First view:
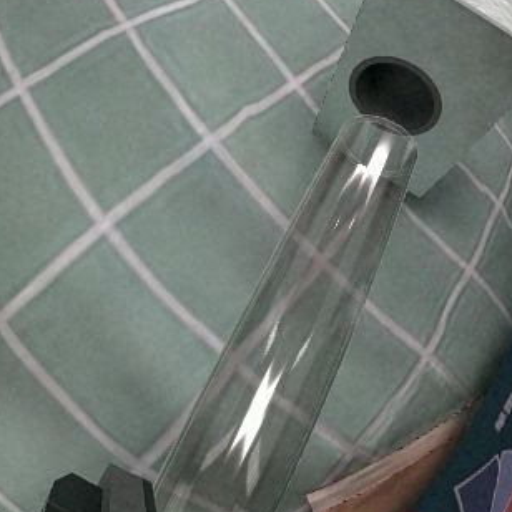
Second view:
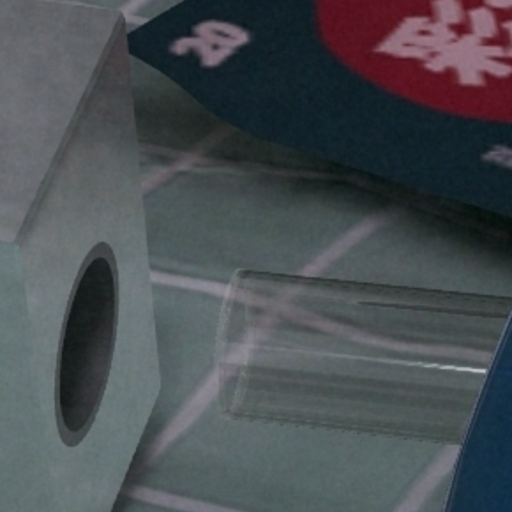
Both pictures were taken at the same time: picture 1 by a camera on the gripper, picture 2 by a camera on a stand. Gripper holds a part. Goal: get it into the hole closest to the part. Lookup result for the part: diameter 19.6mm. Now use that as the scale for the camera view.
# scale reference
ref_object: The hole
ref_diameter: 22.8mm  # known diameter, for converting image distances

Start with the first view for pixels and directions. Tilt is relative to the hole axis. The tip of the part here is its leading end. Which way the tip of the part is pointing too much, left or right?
It points too much to the left.

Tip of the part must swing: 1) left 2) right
2

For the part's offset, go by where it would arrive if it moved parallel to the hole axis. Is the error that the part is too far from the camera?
No

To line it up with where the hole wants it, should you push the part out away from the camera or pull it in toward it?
Push out
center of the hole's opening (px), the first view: [393, 98]
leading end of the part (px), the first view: [378, 146]
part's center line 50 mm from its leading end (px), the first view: [283, 354]
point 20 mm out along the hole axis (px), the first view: [364, 149]
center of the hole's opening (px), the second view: [87, 344]
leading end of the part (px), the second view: [229, 343]
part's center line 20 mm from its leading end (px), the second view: [385, 360]
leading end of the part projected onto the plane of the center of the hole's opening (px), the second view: [91, 320]
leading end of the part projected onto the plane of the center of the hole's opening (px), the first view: [404, 98]
